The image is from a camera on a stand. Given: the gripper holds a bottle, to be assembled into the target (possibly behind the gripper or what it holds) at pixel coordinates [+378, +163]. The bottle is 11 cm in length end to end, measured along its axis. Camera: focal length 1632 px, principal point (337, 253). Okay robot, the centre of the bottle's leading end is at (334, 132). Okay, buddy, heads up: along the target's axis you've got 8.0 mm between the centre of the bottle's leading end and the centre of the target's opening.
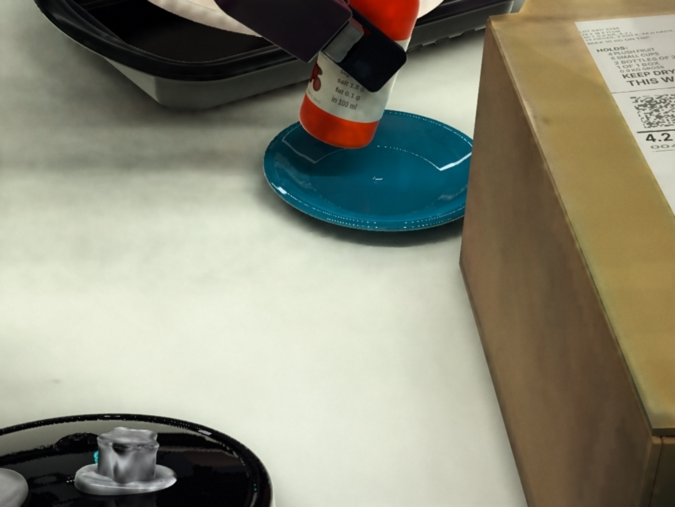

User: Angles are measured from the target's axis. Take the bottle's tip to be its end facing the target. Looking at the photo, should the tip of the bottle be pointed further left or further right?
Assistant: It should be pointed further right.
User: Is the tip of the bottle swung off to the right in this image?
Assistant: No.
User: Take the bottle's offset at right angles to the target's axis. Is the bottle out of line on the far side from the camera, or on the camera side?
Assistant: On the far side from the camera, 11 mm.
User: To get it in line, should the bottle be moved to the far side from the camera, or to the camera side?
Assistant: To the camera side, 11 mm.
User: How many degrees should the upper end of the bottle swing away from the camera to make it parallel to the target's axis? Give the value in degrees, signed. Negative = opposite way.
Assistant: -5
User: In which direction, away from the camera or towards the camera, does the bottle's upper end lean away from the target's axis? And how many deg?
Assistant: Away, 5°
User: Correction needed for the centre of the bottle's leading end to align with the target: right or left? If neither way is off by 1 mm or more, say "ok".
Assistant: Right
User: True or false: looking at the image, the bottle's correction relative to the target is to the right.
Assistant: True
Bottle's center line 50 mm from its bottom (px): (370, 27)
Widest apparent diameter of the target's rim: 206 px
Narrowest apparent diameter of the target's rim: 106 px
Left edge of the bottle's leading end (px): (298, 121)
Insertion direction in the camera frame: [-0.05, 0.83, 0.56]
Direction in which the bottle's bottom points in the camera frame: [-0.30, 0.83, 0.47]
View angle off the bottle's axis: 66°
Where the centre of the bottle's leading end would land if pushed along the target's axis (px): (333, 148)
